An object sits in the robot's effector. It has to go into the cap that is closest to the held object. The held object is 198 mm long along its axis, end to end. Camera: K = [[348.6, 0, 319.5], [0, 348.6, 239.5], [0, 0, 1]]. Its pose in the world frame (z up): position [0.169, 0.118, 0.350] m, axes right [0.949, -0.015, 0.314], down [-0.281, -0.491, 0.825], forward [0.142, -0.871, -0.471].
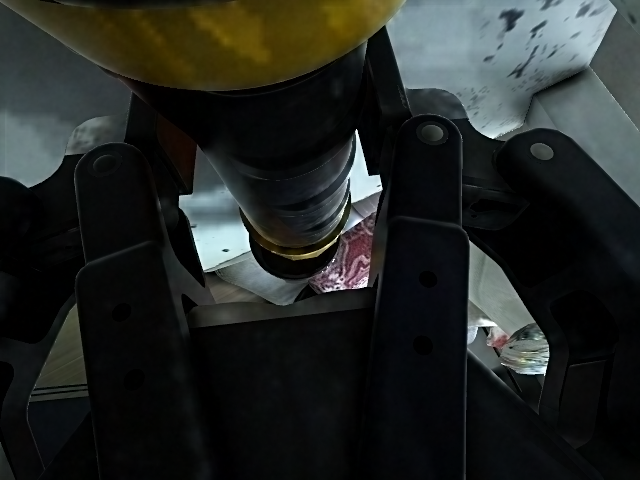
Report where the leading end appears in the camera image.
(298, 216)

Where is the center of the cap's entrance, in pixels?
(295, 233)

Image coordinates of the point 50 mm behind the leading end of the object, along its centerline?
(289, 178)

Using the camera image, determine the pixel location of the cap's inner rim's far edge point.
(294, 195)

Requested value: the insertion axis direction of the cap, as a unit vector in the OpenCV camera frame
[-0.05, 0.31, 0.95]

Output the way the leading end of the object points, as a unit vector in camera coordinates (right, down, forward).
[0.01, 0.22, 0.97]

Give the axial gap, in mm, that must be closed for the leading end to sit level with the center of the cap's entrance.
18 mm

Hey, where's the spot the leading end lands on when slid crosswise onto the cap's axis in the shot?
(294, 222)

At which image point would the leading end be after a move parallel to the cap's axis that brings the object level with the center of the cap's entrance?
(299, 228)

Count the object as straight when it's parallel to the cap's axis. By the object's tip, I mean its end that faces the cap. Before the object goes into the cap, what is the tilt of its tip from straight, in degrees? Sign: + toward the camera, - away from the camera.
-5°

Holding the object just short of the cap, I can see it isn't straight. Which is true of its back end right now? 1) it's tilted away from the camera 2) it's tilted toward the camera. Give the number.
2

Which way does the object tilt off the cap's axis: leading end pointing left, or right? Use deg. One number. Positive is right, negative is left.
4

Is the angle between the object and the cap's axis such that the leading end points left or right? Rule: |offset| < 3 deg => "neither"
Right

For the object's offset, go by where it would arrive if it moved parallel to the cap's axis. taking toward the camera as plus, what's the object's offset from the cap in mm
-3 mm

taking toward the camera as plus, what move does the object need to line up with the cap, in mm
+3 mm

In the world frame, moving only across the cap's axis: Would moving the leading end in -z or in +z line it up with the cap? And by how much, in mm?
+z, 2 mm

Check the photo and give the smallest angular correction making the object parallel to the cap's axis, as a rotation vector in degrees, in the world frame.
[-4, 1, -5]

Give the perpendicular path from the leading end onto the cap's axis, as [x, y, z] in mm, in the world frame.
[-2.9, -0.5, 2.4]

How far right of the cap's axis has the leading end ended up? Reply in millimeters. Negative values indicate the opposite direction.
2

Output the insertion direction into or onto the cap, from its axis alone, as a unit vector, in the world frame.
[0.00, -0.98, -0.21]

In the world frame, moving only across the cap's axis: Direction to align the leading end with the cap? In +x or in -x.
-x
